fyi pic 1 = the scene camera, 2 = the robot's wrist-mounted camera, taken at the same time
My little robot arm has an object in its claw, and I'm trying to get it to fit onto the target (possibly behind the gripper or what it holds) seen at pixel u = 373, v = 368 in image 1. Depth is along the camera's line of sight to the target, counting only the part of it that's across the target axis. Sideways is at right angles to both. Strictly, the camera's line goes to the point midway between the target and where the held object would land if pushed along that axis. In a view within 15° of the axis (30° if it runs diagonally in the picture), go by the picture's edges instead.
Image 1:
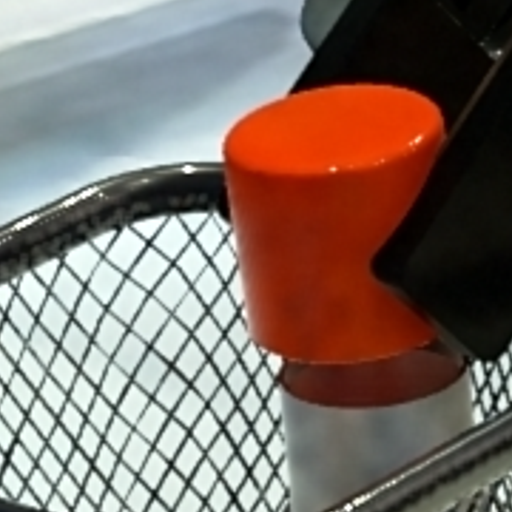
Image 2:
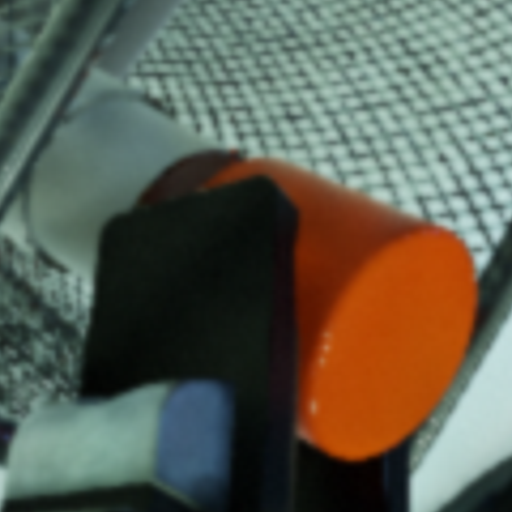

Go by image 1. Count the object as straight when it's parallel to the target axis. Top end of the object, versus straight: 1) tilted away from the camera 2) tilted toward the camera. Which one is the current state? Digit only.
2
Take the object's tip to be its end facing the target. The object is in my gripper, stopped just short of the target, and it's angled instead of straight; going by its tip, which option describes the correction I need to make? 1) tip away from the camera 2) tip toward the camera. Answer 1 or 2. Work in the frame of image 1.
2
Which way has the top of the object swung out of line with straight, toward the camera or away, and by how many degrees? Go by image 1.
Toward the camera, 3°
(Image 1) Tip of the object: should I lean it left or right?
Left.
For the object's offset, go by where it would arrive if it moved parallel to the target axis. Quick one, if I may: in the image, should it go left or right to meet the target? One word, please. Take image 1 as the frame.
right
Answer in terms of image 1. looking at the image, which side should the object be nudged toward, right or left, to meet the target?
right
